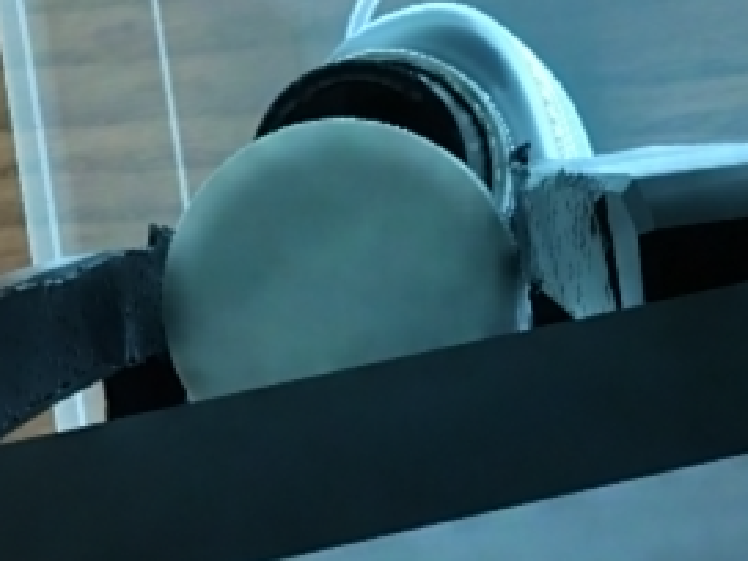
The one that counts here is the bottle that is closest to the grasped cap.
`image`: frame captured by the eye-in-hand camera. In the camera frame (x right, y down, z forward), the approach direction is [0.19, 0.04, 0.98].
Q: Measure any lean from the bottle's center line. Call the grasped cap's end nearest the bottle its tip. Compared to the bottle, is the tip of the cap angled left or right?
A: Left.

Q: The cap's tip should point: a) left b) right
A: b

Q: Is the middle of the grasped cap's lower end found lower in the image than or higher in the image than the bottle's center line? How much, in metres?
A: Lower, 0.0113 m

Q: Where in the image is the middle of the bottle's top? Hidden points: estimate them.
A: (354, 172)

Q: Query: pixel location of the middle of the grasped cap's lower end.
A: (360, 289)

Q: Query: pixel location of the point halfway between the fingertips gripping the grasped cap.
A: (366, 273)

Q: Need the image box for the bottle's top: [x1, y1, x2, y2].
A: [246, 58, 466, 286]

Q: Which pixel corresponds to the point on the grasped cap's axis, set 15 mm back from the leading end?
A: (339, 297)

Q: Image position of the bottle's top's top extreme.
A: (355, 57)

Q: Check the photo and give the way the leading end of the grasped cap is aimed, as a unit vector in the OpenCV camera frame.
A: [0.03, 0.06, 1.00]

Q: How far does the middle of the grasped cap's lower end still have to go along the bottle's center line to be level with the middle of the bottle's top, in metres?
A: 0.0187 m

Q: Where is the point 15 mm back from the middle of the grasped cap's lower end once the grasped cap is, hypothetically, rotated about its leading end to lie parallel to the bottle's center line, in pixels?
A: (309, 300)

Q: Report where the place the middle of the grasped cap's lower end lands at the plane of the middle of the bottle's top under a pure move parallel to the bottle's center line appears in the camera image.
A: (408, 278)
